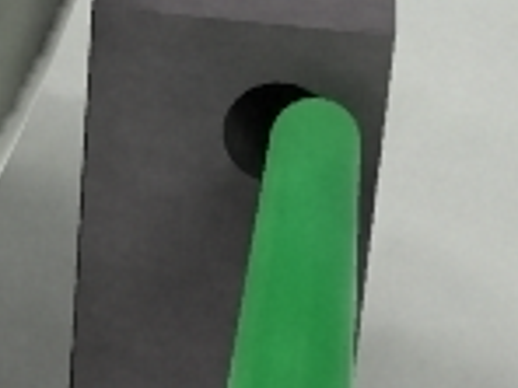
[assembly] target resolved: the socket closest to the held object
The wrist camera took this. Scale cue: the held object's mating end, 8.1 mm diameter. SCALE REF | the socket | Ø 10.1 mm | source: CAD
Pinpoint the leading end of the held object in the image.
[315, 139]

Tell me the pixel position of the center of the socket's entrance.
[279, 133]

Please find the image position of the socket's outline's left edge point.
[222, 127]

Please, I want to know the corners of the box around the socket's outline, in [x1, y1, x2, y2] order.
[222, 82, 335, 184]

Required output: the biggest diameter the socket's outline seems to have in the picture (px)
113

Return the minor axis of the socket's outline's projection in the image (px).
101

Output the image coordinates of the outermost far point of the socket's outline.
[272, 183]

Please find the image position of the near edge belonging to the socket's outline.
[285, 82]

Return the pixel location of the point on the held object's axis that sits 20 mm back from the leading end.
[305, 245]

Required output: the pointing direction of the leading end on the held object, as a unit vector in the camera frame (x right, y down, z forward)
[-0.03, -0.25, 0.97]

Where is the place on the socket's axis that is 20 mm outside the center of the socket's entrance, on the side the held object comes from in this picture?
[261, 249]

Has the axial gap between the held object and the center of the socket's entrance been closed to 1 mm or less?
yes

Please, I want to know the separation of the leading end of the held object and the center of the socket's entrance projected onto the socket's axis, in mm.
1

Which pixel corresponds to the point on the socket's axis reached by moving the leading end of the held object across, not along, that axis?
[278, 136]

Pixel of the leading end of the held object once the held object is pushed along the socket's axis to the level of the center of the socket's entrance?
[315, 136]

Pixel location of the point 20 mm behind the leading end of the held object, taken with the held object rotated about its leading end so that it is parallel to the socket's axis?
[302, 256]

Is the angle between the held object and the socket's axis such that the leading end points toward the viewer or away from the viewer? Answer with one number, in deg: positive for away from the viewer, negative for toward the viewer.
3

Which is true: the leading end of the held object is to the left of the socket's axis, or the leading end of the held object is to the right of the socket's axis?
right

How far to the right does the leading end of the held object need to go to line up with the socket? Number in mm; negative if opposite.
-3
